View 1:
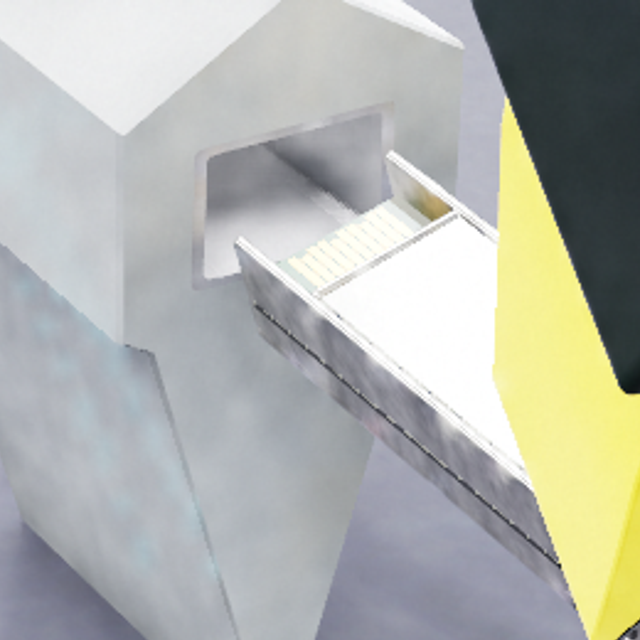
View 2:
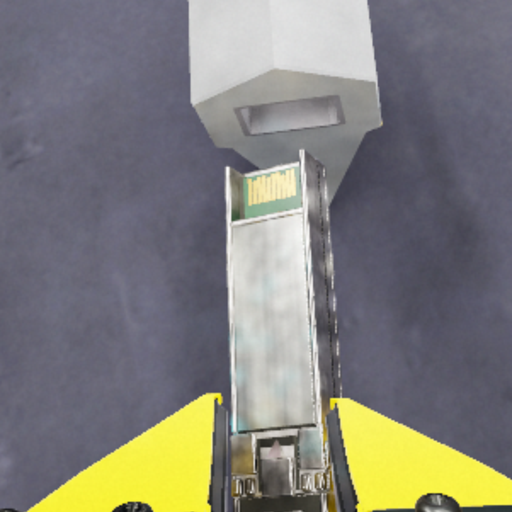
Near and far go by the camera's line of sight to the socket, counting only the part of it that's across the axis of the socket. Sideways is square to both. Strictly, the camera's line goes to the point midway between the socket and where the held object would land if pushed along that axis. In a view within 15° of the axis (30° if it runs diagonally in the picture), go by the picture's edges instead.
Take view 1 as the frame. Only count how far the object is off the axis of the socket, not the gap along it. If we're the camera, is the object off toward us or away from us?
toward us
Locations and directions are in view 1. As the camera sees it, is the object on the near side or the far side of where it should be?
the near side
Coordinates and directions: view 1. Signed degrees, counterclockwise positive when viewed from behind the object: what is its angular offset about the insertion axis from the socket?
+17
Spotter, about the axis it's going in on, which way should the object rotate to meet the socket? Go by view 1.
Clockwise
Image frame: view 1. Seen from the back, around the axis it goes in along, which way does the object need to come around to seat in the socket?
Clockwise
